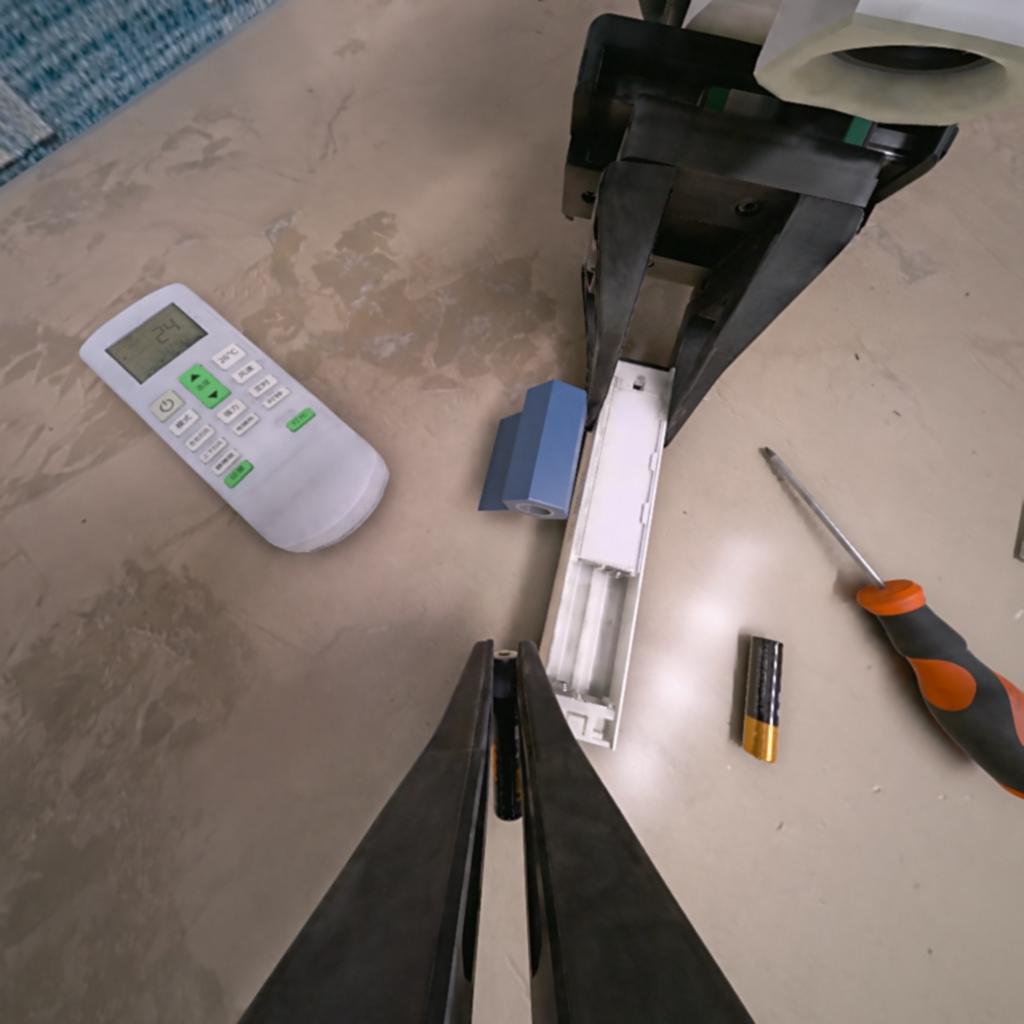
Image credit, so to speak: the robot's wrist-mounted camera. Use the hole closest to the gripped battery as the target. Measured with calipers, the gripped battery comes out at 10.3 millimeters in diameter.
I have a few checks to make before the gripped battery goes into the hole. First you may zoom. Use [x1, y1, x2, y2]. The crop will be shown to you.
[280, 420, 700, 840]
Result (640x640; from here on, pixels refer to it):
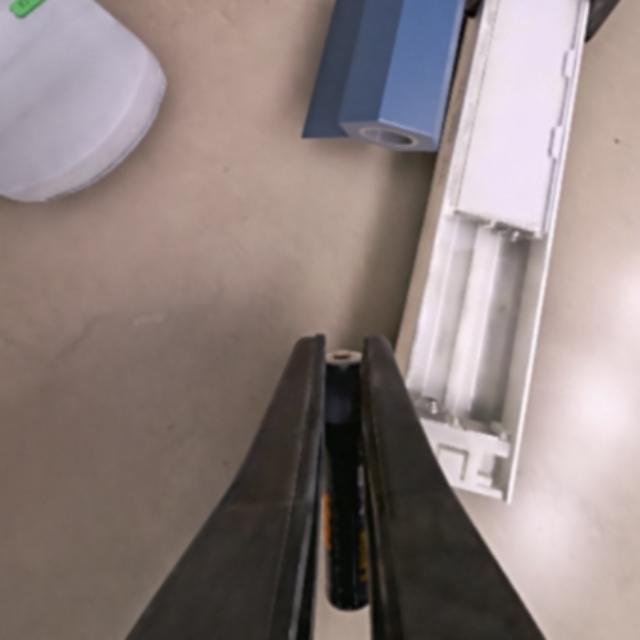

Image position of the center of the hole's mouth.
(388, 137)

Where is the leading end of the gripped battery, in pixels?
(342, 352)

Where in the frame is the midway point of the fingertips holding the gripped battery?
(342, 364)

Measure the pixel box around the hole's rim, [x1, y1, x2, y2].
[363, 129, 413, 145]

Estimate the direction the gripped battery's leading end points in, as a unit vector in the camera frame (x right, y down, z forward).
[-0.04, -0.98, 0.20]

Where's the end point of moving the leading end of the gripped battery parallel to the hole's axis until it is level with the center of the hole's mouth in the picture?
(388, 132)

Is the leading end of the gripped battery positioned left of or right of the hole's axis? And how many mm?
0 mm

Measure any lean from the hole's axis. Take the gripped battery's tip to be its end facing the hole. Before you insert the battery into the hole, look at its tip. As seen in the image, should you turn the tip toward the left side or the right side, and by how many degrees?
The right side, 14.8 degrees

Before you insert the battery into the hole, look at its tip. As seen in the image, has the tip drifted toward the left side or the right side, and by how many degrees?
The left side, 14.8 degrees

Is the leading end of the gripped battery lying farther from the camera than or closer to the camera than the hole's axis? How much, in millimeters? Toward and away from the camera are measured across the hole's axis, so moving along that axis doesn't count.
5 mm closer
